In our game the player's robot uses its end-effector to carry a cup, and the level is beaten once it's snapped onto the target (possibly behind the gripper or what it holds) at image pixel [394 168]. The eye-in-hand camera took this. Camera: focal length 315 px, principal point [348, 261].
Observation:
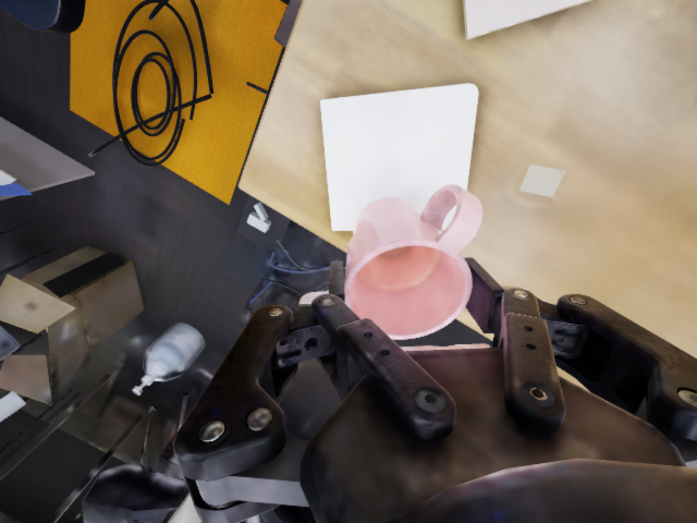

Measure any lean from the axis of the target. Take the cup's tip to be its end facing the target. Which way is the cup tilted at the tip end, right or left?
Left

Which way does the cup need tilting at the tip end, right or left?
Right

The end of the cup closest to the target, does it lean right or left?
It leans left.

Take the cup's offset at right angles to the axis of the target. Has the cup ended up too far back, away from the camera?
Yes

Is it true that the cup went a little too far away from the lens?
Yes
